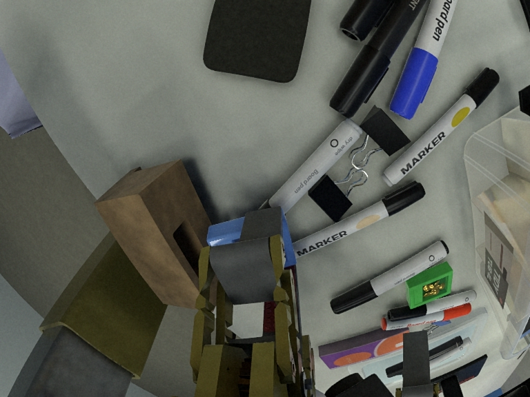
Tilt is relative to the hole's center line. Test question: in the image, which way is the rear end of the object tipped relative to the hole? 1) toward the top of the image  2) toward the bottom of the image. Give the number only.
1

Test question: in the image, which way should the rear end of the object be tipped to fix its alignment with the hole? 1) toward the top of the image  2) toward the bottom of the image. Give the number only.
2

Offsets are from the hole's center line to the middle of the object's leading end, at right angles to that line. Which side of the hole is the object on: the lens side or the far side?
the far side

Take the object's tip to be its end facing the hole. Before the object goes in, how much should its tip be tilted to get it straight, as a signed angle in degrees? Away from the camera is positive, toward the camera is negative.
+19°

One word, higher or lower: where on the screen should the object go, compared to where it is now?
higher

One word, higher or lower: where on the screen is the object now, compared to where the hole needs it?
lower

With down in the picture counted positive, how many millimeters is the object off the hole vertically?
2 mm
